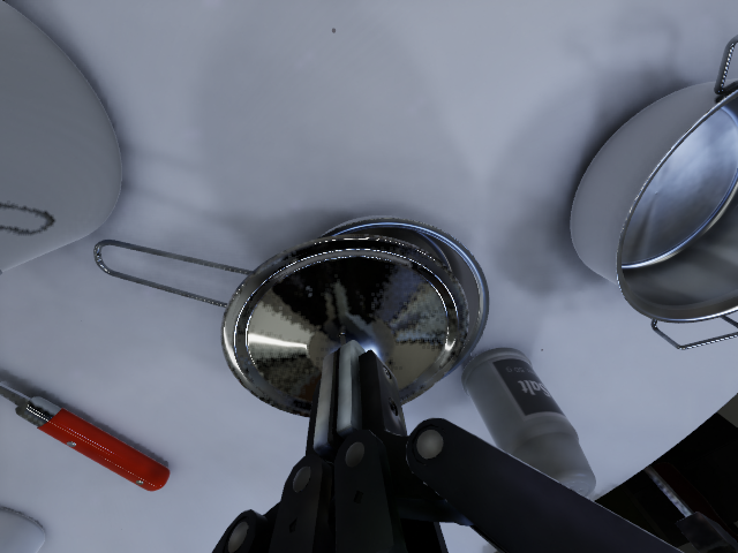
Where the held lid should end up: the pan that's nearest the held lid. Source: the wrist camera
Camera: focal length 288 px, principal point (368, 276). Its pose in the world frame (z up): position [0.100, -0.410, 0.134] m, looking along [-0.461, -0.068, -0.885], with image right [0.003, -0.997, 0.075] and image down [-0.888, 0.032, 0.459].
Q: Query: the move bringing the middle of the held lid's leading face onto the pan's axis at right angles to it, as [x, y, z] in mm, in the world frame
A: [-2.2, -11.4, 0.0]
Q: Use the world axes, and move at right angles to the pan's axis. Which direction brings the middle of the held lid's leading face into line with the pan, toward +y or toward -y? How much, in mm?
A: -y, 11.4 mm
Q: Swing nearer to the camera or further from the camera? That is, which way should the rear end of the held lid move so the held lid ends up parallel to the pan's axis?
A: nearer
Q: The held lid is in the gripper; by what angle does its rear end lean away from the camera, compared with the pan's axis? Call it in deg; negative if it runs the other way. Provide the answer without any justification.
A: 5
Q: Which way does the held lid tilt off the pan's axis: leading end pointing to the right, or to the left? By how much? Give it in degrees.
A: left, 3°
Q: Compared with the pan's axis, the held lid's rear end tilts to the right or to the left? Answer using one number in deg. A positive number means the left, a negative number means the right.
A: -3
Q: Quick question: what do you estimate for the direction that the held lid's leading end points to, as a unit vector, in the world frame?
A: [0.08, 0.06, -0.99]
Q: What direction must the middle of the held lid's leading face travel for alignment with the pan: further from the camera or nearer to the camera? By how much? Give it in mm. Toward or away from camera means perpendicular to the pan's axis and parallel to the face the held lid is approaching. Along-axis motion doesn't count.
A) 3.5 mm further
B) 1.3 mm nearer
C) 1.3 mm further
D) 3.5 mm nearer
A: A
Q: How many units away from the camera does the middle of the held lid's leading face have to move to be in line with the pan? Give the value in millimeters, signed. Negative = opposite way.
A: 3.5
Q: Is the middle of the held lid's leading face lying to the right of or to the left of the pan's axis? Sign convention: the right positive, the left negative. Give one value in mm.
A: -11.1
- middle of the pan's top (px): (382, 324)
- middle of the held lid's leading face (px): (358, 340)
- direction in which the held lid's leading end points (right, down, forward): [-0.14, -0.52, 0.84]
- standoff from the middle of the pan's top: 13.1 mm
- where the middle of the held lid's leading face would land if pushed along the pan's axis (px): (357, 321)
